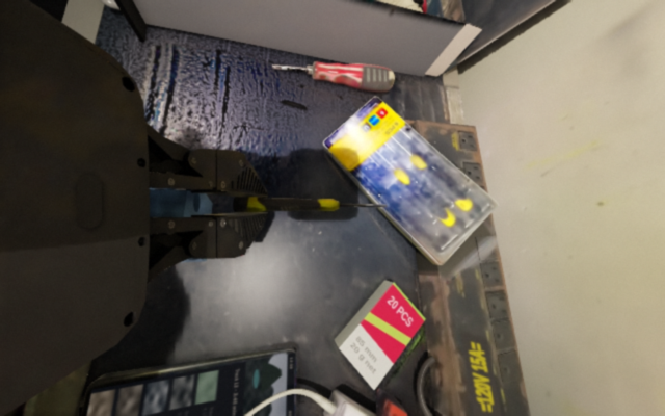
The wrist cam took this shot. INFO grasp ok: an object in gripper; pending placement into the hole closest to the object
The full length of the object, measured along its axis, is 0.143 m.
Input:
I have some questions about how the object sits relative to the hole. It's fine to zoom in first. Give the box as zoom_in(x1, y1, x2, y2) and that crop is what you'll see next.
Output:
zoom_in(150, 100, 310, 260)
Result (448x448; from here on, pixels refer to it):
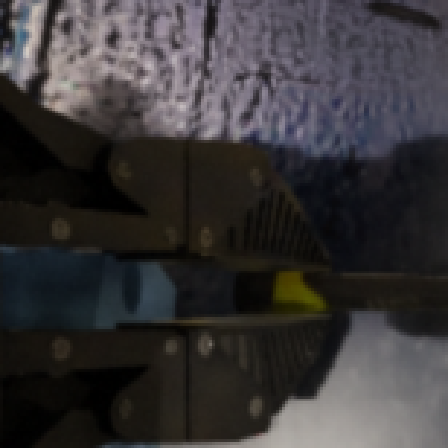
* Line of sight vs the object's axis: 74 deg
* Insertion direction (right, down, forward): [-0.97, 0.00, -0.25]
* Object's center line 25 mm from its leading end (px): (319, 293)
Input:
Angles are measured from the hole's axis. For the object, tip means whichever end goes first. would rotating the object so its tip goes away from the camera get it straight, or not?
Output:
no
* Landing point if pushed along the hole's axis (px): (128, 291)
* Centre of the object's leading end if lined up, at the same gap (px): (241, 287)
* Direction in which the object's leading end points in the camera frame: [-0.99, -0.01, -0.14]
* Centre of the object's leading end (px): (239, 292)
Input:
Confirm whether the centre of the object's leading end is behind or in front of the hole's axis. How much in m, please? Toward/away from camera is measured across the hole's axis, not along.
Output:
Unclear from this view: probably between 0.0130 m in front and 0.0010 m in front. I'd look again from closer, or from another side.
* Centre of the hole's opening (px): (131, 286)
